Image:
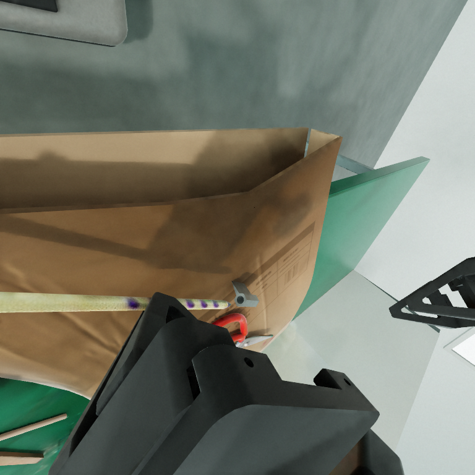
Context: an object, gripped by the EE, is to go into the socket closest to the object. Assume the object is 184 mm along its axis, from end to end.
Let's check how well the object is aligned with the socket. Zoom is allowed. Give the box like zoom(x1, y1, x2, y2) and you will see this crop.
zoom(180, 270, 280, 370)
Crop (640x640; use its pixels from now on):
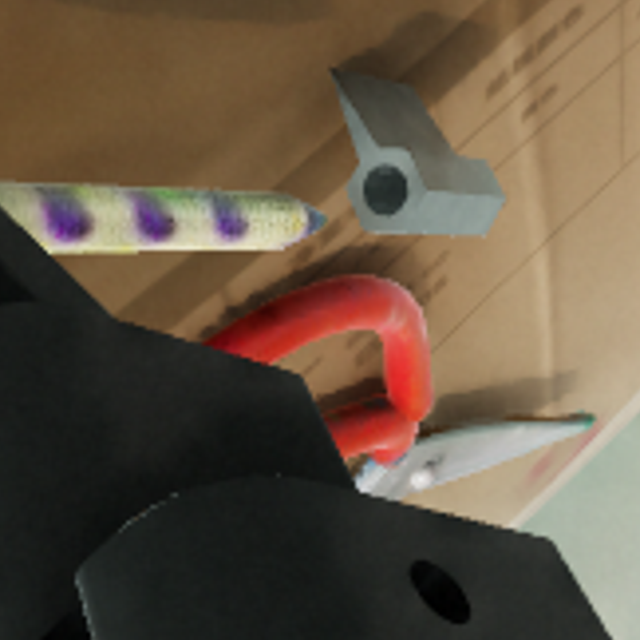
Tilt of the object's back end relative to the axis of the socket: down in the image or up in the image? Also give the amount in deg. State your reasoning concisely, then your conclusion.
Leading end at (323, 220)
50 mm back along its center line: (86, 218)
If it were straight, that would be at (107, 210)
The difference has a component of 8.8 px down in the image
At about 9.38 px/mm, that's 8.8 / 9.38 = 0.9 mm
Its back end leans asin(0.9 / 50) = 1° that way, so its leading end points up in the image
Answer: down, 1 deg
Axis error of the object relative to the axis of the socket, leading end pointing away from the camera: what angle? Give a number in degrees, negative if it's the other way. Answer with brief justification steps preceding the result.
Leading end at (323, 220)
50 mm back along its center line: (86, 218)
If it were straight, that would be at (107, 210)
The difference has a component of 20.6 px farther from the camera
At about 7.21 px/mm, that's 20.6 / 7.21 = 2.9 mm
Its back end leans asin(2.9 / 50) = 3° that way, so its leading end points closer to the camera
Answer: -3
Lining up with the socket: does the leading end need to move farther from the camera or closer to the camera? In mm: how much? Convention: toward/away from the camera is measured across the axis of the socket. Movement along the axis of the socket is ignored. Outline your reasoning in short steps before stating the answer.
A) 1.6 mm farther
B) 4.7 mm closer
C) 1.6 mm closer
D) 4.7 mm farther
Leading end at (323, 220), socket at (385, 190)
Gap along the axis ≈ 28.3 mm
Pushed straight in, it lands at (410, 224)
Its miss has a component of 26.7 px closer to the camera
Scale that way ≈ 5.71 px/mm
Offset = 26.7 / 5.71 = 4.7 mm
Answer: D
